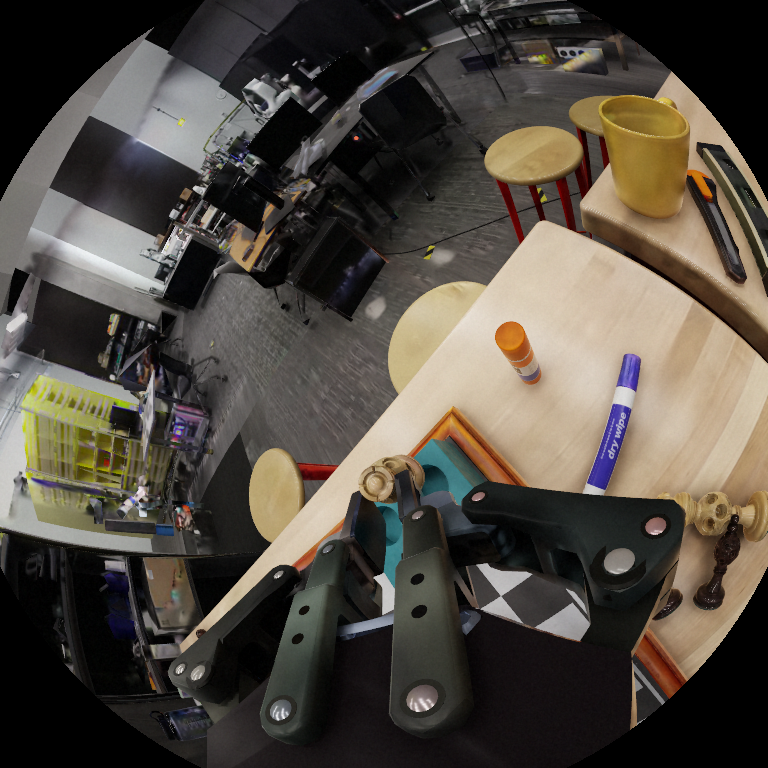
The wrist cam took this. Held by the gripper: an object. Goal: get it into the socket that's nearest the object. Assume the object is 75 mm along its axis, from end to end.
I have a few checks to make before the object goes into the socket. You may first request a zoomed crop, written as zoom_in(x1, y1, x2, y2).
zoom_in(240, 330, 500, 590)
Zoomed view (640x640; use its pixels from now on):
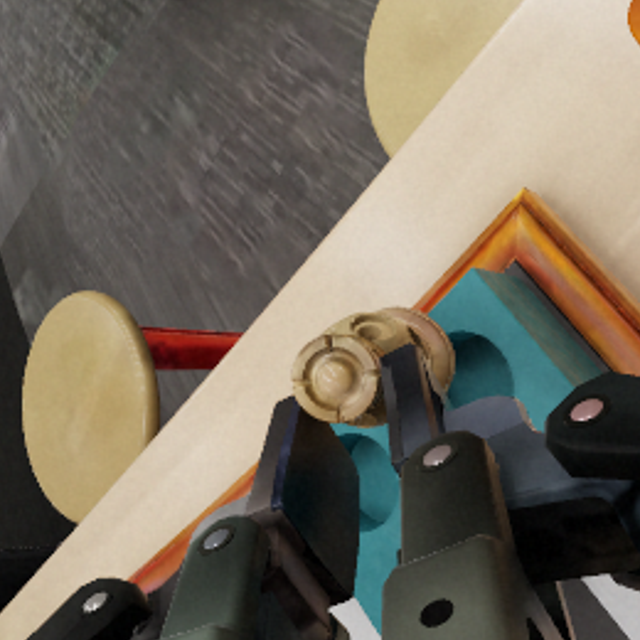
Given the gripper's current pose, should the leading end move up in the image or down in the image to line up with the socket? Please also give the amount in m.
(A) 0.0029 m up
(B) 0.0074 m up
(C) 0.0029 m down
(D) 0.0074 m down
D
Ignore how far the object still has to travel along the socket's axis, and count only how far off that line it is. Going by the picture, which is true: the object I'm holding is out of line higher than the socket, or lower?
higher
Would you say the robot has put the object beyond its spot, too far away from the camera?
Yes
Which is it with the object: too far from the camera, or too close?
Too far from the camera, 7.3 mm.
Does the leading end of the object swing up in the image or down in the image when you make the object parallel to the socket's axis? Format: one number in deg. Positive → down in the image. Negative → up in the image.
2.5
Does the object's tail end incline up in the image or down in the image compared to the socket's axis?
down
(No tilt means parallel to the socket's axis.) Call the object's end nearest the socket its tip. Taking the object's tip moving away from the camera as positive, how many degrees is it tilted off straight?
24.2°
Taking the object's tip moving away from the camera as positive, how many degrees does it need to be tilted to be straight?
-24.2°
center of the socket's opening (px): (461, 386)
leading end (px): (399, 362)
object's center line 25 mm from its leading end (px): (383, 365)
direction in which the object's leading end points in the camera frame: [0.21, 0.28, 0.94]
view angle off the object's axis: 8.9°
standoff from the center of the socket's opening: 0.0217 m
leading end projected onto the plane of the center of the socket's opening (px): (439, 362)
